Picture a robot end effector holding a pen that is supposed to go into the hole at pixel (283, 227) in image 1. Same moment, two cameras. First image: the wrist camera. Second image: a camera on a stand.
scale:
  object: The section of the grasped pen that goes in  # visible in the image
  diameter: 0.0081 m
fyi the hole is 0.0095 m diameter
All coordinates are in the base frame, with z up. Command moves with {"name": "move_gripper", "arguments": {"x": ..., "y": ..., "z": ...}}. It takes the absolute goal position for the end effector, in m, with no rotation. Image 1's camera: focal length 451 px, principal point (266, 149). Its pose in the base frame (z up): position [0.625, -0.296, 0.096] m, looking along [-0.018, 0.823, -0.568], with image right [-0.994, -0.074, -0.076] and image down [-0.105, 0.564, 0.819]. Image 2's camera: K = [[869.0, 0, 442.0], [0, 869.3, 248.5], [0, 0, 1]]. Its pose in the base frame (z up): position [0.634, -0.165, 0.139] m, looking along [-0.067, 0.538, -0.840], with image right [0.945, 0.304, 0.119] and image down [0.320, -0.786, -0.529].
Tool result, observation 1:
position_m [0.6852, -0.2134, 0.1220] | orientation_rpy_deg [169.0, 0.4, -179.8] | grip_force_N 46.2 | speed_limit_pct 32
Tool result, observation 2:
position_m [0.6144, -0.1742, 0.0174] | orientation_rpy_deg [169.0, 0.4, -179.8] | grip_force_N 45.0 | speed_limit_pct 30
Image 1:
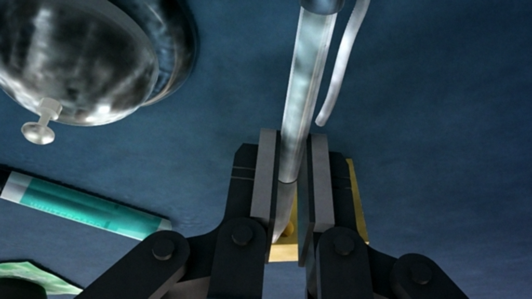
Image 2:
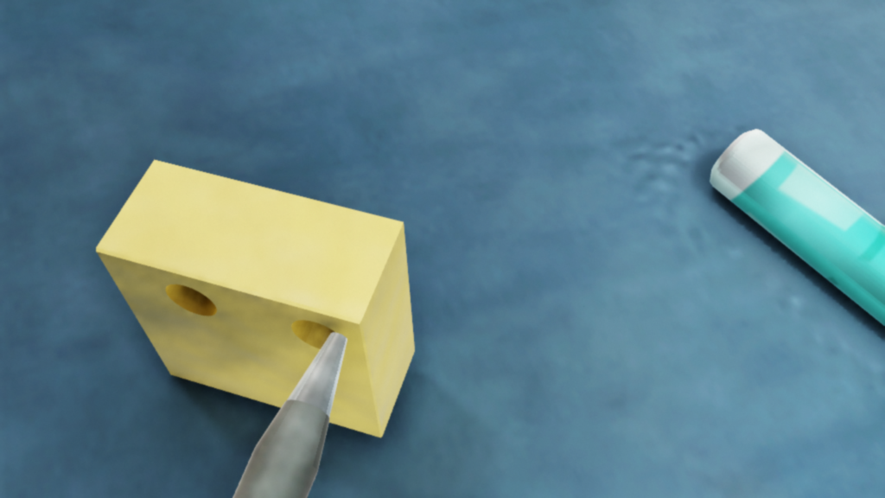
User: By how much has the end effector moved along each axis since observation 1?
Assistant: [-0.0708, 0.0392, -0.1046]

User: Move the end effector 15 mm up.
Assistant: {"name": "move_gripper", "arguments": {"x": 0.6144, "y": -0.1742, "z": 0.0324}}

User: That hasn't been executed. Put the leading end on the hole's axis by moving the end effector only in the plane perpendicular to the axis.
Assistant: {"name": "move_gripper", "arguments": {"x": 0.6099, "y": -0.1742, "z": 0.0097}}

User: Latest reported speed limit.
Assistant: 30%
